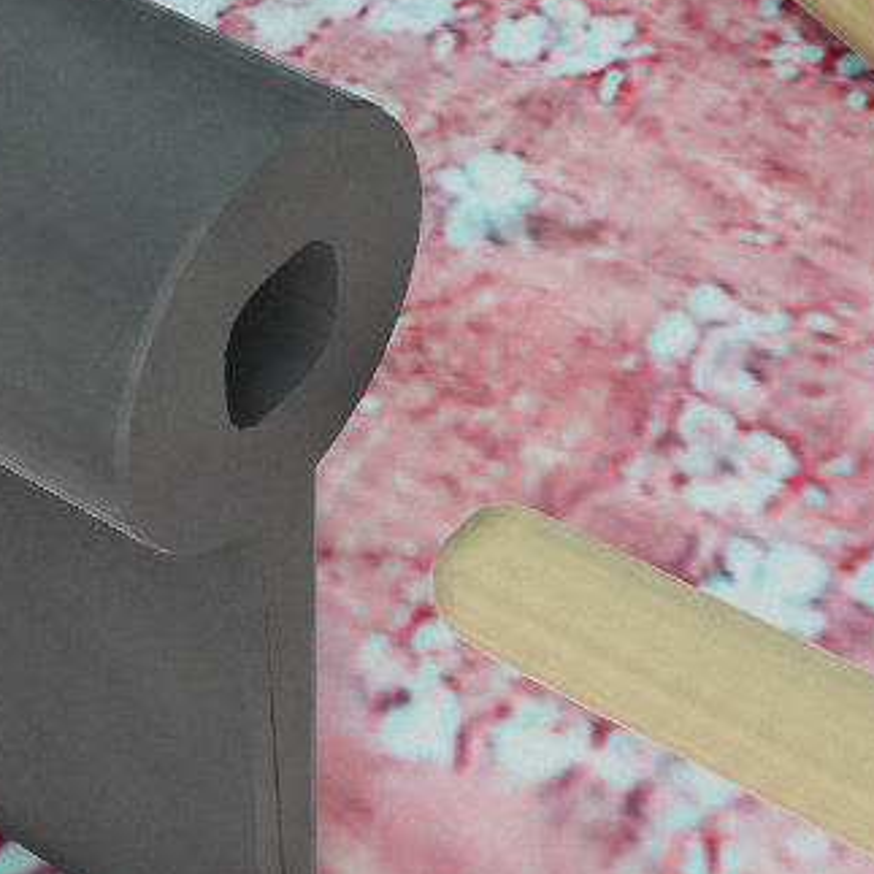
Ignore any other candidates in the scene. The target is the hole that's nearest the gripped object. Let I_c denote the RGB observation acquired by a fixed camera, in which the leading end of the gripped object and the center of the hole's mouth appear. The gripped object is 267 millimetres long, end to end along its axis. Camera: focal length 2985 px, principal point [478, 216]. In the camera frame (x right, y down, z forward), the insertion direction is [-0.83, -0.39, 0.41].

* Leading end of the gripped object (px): [455, 554]
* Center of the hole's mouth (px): [282, 333]
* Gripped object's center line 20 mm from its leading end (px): [782, 719]
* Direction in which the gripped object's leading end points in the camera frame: [-0.78, -0.33, 0.53]
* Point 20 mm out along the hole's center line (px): [590, 490]
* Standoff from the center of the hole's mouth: 16.5 mm
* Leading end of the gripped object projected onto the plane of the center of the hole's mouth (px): [201, 419]
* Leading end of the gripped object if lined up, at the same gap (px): [533, 461]
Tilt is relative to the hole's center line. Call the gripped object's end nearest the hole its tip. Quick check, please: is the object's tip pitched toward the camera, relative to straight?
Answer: No
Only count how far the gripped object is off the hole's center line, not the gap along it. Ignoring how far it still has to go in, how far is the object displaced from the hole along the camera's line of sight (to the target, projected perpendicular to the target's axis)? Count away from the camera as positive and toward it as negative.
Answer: -3.9 mm
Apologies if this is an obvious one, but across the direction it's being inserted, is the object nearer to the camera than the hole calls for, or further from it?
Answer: nearer
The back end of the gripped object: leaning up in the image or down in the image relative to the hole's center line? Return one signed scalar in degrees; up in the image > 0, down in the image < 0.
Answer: 1
